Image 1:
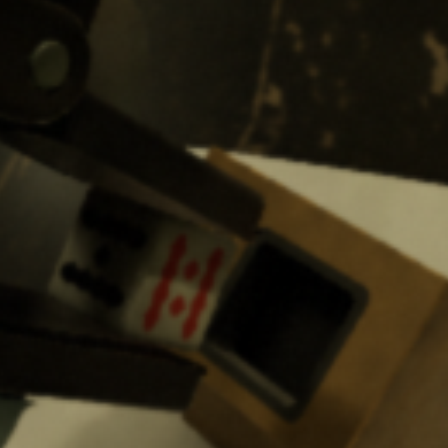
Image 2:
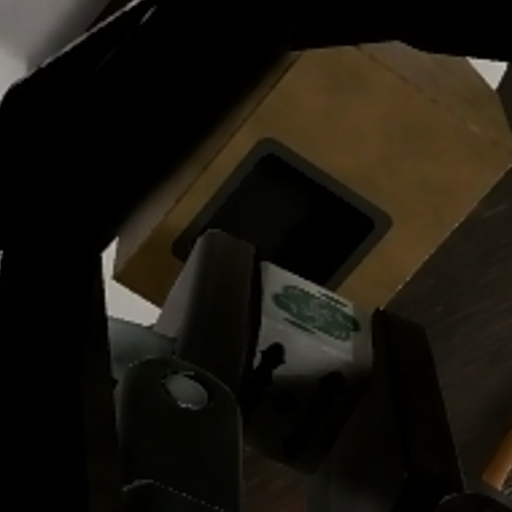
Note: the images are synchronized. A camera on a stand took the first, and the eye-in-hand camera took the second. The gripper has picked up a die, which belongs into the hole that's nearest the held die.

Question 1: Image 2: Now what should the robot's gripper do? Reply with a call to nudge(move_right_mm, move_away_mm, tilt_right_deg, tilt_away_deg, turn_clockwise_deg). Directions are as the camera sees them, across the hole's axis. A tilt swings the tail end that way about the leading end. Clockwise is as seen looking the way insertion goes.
nudge(-0.2, 1.6, 1, 7, 9)
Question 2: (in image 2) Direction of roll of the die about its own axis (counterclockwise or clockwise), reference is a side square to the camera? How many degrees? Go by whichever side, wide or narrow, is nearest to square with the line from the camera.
Clockwise, 28°
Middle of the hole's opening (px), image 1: x=276, y=319
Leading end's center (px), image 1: x=180, y=279
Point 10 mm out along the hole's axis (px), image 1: x=245, y=305
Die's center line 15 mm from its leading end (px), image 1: x=106, y=255
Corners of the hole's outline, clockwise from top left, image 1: x=263, y=238, x=357, y=297, x=290, y=409, x=201, y=339
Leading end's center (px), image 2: x=286, y=333
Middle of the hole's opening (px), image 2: x=281, y=236
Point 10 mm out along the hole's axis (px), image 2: x=283, y=274
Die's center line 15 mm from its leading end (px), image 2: x=287, y=396
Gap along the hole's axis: 26 mm
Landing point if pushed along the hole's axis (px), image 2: x=282, y=226
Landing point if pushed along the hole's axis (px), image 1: x=267, y=319
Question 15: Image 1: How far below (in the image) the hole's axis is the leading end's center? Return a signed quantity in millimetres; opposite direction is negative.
1
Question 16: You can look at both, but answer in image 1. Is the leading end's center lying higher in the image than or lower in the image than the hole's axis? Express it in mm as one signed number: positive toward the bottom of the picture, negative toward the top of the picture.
1
